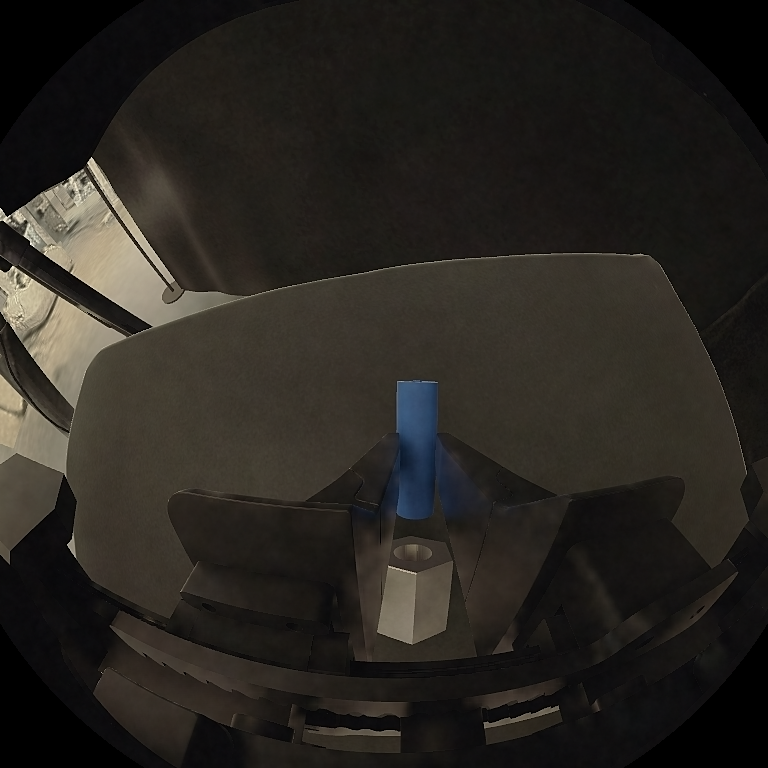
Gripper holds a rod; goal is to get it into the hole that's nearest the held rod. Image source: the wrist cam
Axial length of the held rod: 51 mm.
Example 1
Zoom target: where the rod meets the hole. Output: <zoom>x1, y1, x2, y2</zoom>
<zoom>280, 420, 550, 690</zoom>
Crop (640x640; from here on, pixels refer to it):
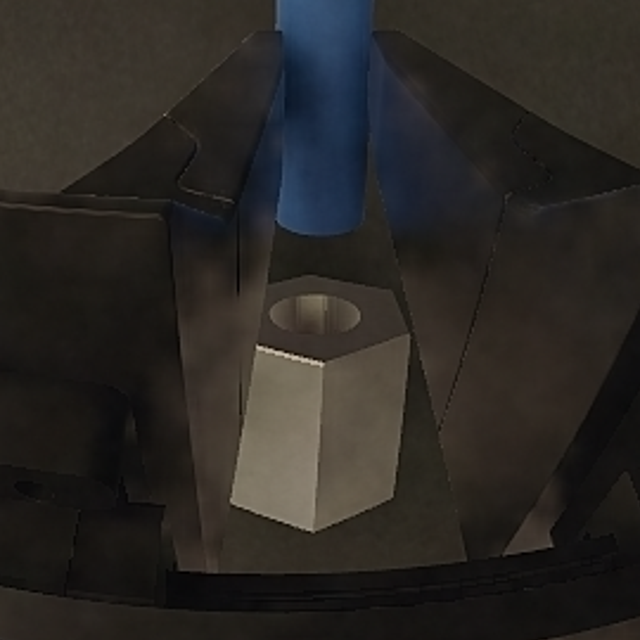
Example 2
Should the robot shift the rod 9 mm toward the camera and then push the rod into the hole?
No. That move goes the wrong way. Swing the rod's back end 6° away from the camera, pivoting on its leading end. Shift the rod 9 mm away from the camera. Then push it straight in.
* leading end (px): (319, 221)
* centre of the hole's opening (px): (315, 313)
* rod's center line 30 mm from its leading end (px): (324, 43)
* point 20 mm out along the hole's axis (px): (319, 214)
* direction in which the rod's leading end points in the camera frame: [0.00, 1.00, 0.05]
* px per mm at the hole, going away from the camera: 2.4
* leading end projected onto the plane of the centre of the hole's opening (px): (315, 337)
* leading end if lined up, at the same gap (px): (319, 203)
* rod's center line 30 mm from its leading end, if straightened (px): (323, 40)
